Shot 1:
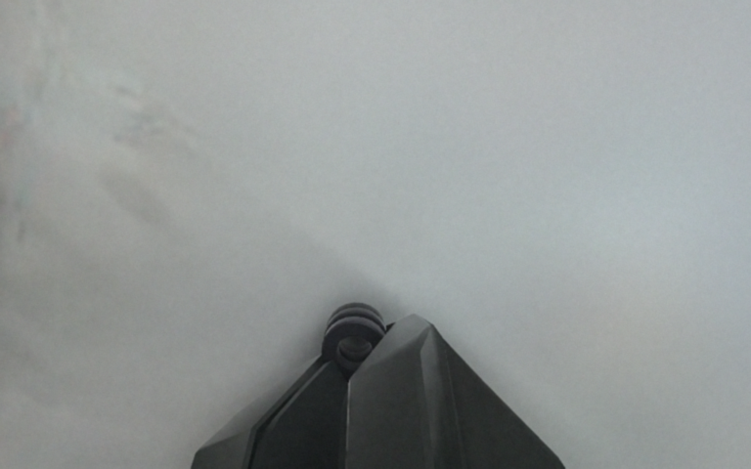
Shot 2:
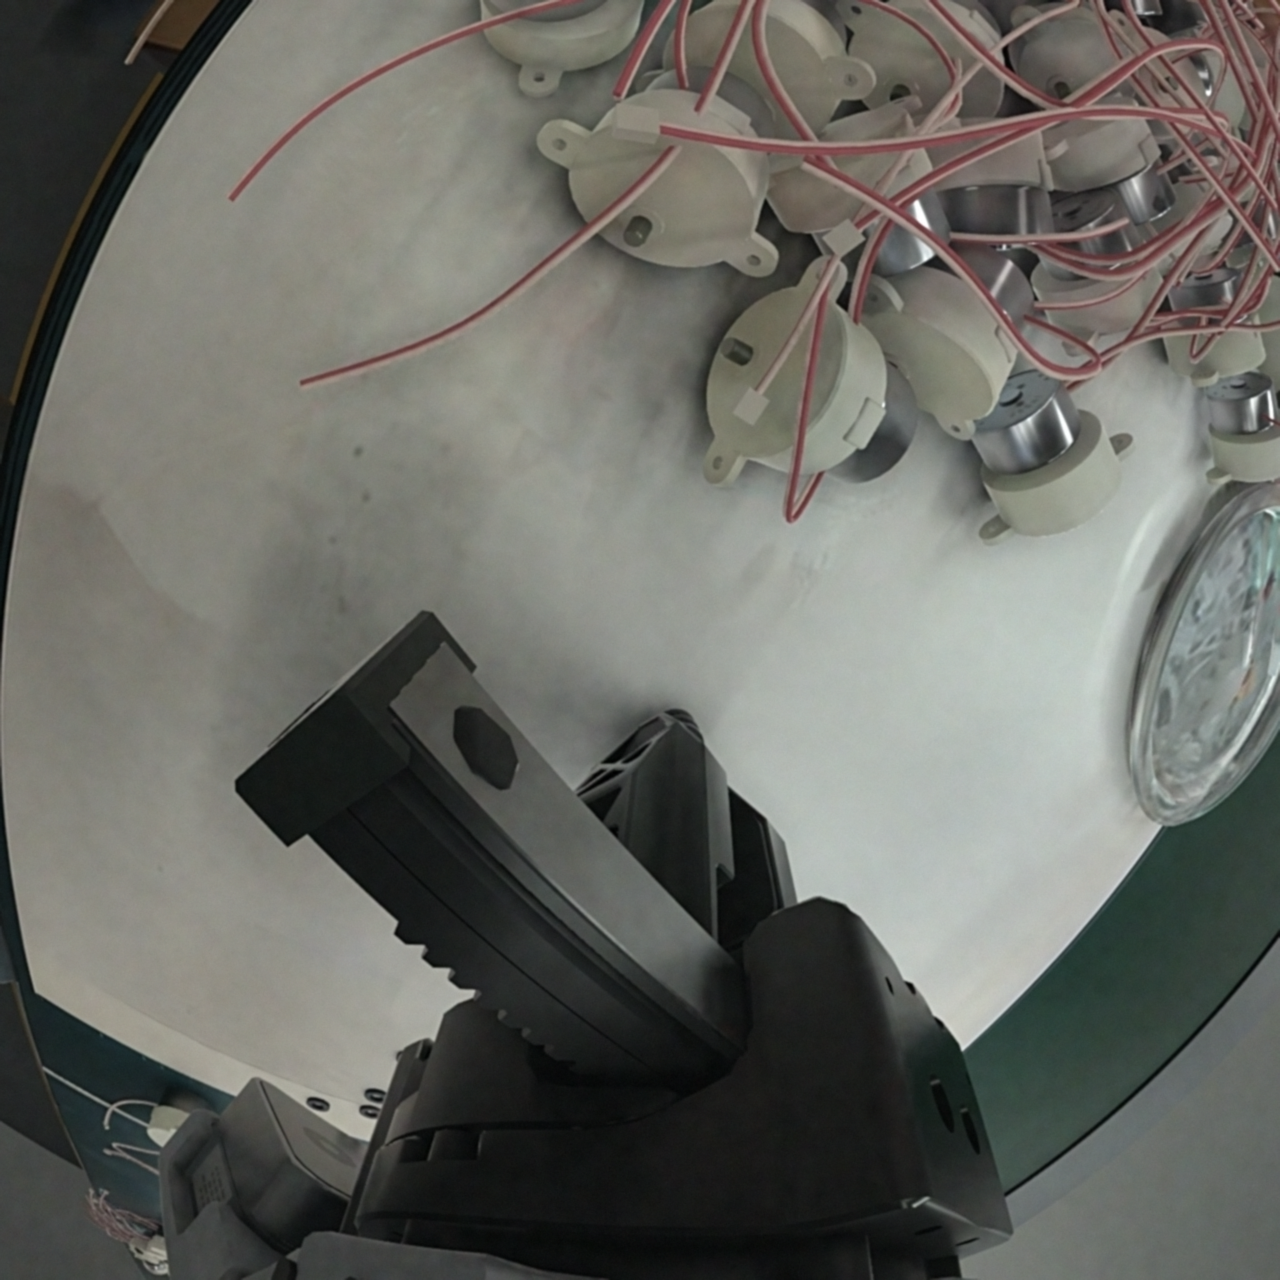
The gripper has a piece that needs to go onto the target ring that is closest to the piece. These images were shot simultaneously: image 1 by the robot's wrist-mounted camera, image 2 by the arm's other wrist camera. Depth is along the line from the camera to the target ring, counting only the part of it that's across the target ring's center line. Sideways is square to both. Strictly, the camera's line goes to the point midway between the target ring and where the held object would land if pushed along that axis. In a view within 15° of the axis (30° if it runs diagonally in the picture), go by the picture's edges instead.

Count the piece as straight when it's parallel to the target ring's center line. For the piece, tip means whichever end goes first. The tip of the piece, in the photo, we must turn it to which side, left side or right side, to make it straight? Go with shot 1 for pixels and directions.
left

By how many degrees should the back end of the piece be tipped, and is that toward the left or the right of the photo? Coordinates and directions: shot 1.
3.9°, toward the right.
